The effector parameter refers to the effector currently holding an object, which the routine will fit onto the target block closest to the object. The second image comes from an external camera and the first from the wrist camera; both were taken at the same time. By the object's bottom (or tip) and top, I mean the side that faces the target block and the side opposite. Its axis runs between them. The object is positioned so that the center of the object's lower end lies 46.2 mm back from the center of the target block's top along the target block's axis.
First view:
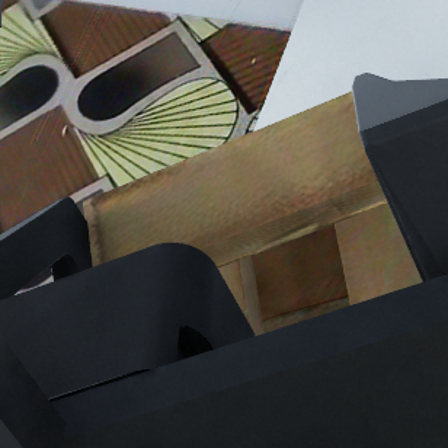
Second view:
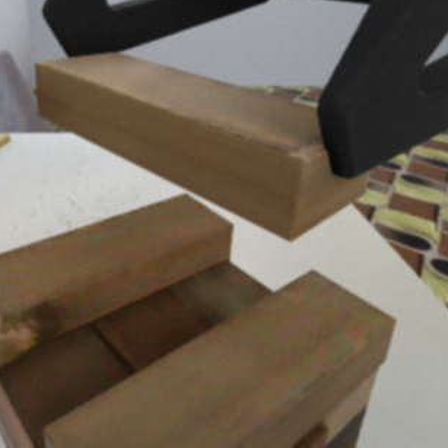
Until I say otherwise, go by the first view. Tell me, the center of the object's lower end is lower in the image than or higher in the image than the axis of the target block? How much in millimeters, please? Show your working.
Bottom at (248, 208), target block at (302, 266)
Gap along the axis ≈ 46.2 mm
Pushed straight on, it lands at (309, 272)
Its miss has a component of 7.7 px toward the bottom of the picture
Scale that way ≈ 3.57 px/mm
Offset = 7.7 / 3.57 = 2.2 mm
Final answer: lower, 2.2 mm
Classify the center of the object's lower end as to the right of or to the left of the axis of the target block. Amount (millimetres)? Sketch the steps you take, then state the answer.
Bottom at (248, 208), target block at (302, 266)
Gap along the axis ≈ 46.2 mm
Pushed straight on, it lands at (309, 272)
Its miss has a component of 6.5 px right
Scale that way ≈ 3.59 px/mm
Offset = 6.5 / 3.59 = 1.8 mm
Final answer: right, 1.8 mm
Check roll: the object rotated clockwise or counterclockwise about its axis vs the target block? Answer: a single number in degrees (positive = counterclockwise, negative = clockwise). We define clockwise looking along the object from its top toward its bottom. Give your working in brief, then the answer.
Across its bottom, its midline runs from (114, 261) to (392, 152)
Matched to the target block, that would run from (113, 249) to (396, 164)
So it's rolled about 5° counterclockwise
Final answer: 5
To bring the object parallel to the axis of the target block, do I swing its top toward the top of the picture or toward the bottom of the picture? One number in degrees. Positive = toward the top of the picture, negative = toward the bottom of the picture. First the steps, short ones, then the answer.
Bottom at (248, 208)
10 mm back along its center line: (232, 191)
If it were straight, that would be at (232, 191)
The difference has a component of 0.0 px toward the bottom of the picture
At about 4.22 px/mm, that's 0.0 / 4.22 = 0.0 mm
Its top leans asin(0.0 / 10) = 0° that way
Final answer: 0
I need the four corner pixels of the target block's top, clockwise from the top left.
(249, 241), (341, 214), (359, 292), (261, 319)
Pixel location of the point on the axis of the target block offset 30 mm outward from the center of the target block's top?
(265, 226)
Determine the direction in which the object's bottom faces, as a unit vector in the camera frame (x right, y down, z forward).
[0.37, 0.47, 0.80]
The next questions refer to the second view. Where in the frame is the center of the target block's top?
(166, 337)
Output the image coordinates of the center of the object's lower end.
(176, 150)
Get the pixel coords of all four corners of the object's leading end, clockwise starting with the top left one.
(37, 116), (116, 100), (365, 195), (290, 244)
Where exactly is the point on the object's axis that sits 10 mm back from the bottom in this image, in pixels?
(178, 101)
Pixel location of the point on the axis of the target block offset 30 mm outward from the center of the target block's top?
(169, 227)
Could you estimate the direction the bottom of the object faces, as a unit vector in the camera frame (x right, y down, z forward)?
[-0.05, 0.91, 0.41]
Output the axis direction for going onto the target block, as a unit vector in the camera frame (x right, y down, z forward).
[-0.05, 0.91, 0.41]
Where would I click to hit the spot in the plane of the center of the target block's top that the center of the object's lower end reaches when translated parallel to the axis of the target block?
(170, 329)
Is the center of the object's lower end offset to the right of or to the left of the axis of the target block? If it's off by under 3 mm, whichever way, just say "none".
none
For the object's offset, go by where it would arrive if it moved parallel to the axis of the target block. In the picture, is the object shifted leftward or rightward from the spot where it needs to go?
It's shifted rightward.
